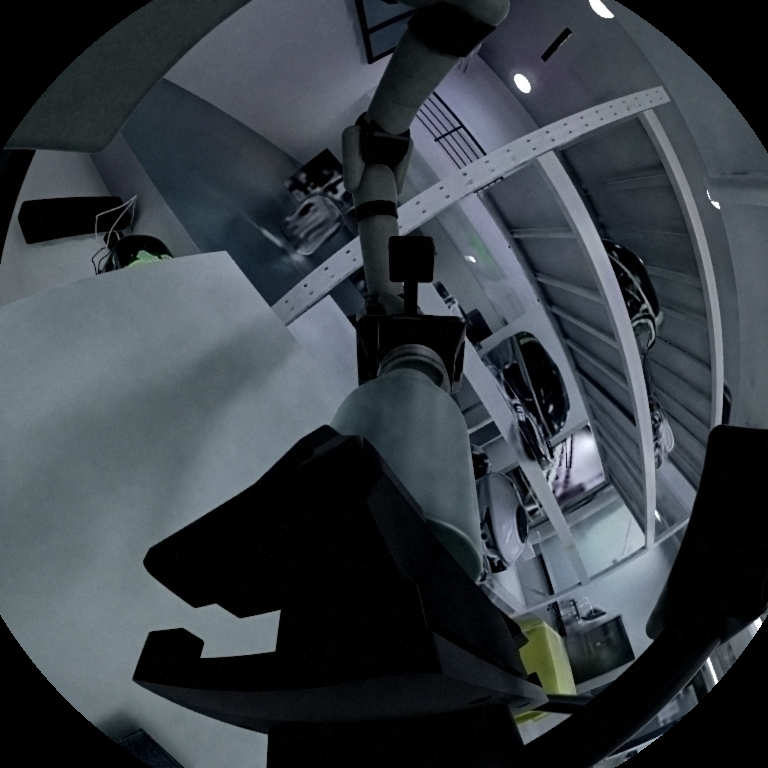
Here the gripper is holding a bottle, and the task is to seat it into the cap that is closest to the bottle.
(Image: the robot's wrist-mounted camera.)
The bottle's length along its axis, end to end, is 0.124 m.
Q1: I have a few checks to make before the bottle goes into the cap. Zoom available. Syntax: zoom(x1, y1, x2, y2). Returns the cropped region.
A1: zoom(310, 310, 480, 480)
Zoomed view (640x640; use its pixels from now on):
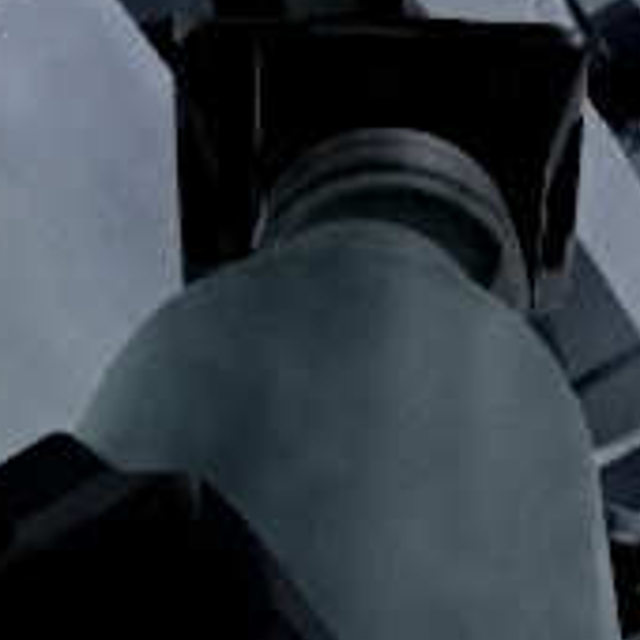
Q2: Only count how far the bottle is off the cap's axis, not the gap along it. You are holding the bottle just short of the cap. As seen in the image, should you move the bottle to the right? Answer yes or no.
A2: Yes
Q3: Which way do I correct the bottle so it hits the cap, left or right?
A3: right
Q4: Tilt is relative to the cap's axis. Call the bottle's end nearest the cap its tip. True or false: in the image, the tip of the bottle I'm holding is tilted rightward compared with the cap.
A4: True
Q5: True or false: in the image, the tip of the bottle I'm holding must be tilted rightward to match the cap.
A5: False
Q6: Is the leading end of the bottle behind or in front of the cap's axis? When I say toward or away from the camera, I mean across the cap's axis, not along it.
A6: behind
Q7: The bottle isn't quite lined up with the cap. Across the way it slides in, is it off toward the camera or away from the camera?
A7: away
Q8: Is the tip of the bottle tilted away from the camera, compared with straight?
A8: No
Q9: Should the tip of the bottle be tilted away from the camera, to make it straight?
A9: Yes
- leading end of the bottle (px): [362, 331]
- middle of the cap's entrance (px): [386, 309]
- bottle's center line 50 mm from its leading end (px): [334, 504]
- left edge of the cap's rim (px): [253, 309]
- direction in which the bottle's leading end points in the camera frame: [0.14, -0.44, 0.89]
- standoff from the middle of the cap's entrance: 5.1 mm
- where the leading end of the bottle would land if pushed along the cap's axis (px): [362, 318]
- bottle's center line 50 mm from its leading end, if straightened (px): [358, 494]
